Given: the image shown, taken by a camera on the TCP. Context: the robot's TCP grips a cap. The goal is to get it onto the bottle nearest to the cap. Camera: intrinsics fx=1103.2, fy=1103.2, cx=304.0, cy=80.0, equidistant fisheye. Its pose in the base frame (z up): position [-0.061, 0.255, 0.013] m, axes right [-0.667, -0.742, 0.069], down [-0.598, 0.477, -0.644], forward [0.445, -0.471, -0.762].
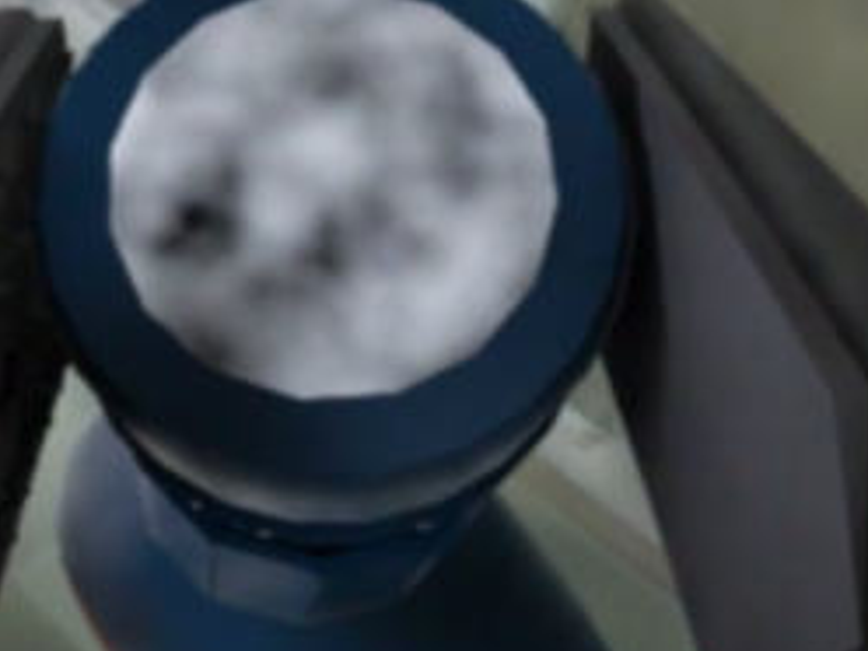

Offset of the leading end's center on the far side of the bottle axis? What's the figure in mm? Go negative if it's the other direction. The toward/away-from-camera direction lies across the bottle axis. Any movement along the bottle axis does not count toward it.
3.2

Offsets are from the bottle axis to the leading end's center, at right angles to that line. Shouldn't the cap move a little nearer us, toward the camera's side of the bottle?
Yes

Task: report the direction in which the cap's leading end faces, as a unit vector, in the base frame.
[0.10, -0.22, -0.97]

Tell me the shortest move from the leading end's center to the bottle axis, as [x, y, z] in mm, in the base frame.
[-2.3, 2.2, 0.0]

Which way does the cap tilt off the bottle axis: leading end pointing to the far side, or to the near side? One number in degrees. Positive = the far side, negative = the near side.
13

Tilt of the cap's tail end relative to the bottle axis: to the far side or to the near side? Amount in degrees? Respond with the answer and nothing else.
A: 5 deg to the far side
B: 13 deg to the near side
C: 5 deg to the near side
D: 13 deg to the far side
B

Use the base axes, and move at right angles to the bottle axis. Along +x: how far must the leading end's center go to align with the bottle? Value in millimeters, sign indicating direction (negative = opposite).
-2.3

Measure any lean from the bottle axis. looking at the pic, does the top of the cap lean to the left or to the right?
left

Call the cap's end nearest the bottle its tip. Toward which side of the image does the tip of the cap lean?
Right

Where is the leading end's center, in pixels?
(332, 291)

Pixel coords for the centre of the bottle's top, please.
(321, 376)

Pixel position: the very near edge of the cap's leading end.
(286, 542)

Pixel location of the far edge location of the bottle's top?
(352, 211)

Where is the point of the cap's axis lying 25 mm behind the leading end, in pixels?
(332, 176)

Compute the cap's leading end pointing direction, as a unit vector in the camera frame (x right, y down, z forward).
[0.02, 0.46, 0.89]

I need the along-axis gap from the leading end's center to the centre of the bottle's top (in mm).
9.7 mm

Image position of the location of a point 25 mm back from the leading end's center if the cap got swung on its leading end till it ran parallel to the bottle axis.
(367, 101)

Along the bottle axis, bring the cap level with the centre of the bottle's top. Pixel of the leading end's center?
(322, 343)
